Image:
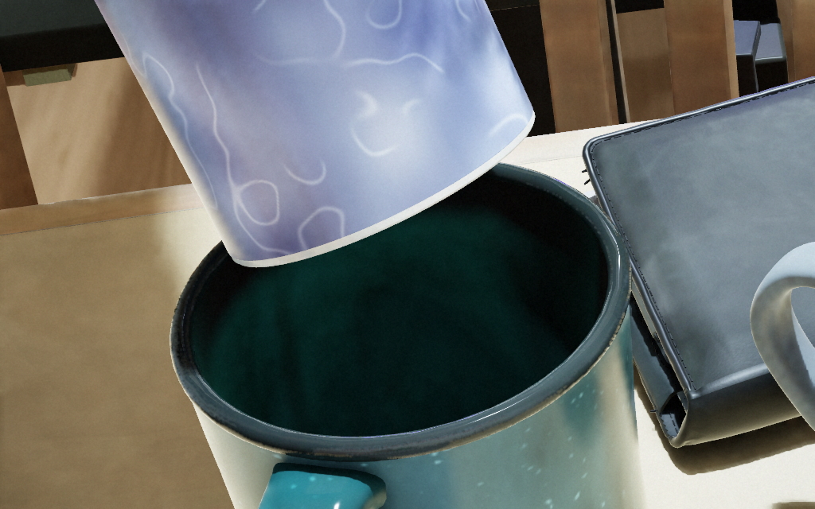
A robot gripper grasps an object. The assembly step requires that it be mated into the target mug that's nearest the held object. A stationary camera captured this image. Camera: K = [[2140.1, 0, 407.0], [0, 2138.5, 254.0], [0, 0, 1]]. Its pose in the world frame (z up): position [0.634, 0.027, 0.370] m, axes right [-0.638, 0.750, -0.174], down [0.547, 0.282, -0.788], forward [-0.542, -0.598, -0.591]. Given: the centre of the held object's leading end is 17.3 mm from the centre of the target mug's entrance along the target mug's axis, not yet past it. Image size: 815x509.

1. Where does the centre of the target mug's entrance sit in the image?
[395, 290]
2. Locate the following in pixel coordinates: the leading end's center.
[383, 185]
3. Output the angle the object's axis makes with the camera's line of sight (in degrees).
77°
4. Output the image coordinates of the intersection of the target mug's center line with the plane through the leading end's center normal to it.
[381, 229]
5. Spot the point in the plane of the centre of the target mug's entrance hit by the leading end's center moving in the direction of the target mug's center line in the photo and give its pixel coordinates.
[396, 246]
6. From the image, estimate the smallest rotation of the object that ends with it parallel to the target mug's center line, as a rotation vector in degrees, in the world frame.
[-24, 4, 0]
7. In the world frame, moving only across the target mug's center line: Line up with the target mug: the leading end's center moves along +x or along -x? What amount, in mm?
+x, 13 mm
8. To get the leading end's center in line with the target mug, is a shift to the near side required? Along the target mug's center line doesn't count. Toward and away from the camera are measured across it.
Yes
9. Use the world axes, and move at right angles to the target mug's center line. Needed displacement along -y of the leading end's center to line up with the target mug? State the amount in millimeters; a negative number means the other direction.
-11
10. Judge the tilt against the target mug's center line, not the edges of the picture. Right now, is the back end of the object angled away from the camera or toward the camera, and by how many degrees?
Away from the camera, 21 degrees
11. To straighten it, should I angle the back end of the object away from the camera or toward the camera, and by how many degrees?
Toward the camera, 21 degrees
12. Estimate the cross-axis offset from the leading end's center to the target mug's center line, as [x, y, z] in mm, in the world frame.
[12.7, 10.5, 0.0]
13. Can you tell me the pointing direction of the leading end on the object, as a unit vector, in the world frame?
[0.06, 0.41, -0.91]
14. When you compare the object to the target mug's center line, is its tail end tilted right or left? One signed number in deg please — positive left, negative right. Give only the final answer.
+13
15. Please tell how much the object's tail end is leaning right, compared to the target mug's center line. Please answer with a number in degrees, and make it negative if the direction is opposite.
-13
